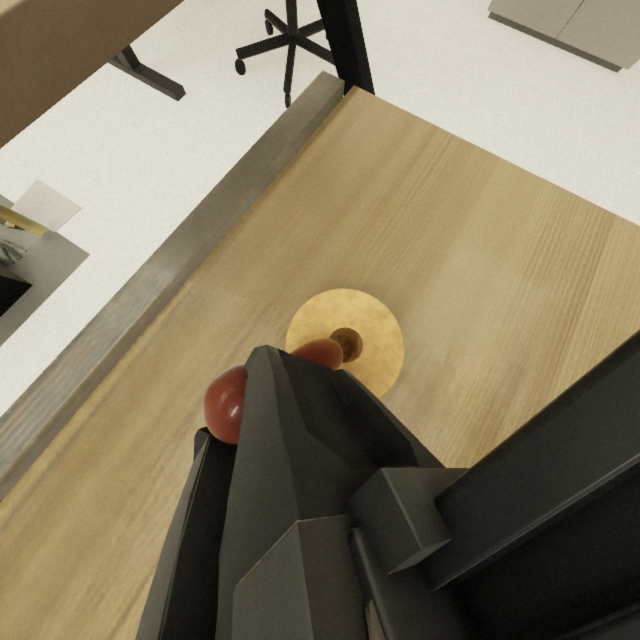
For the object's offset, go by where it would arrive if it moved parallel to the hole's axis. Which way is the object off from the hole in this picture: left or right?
left
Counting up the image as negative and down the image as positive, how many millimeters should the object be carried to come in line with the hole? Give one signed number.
-5.9 mm
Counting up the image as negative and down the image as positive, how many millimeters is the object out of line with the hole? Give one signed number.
+5.9 mm
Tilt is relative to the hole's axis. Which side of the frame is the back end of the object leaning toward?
Left
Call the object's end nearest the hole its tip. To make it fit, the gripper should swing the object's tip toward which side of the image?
Left
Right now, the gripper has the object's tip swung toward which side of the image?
Right
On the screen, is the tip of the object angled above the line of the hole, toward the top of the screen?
Yes
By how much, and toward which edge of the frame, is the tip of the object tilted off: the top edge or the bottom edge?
14° toward the top edge
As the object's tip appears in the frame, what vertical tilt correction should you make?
Tip tilted down
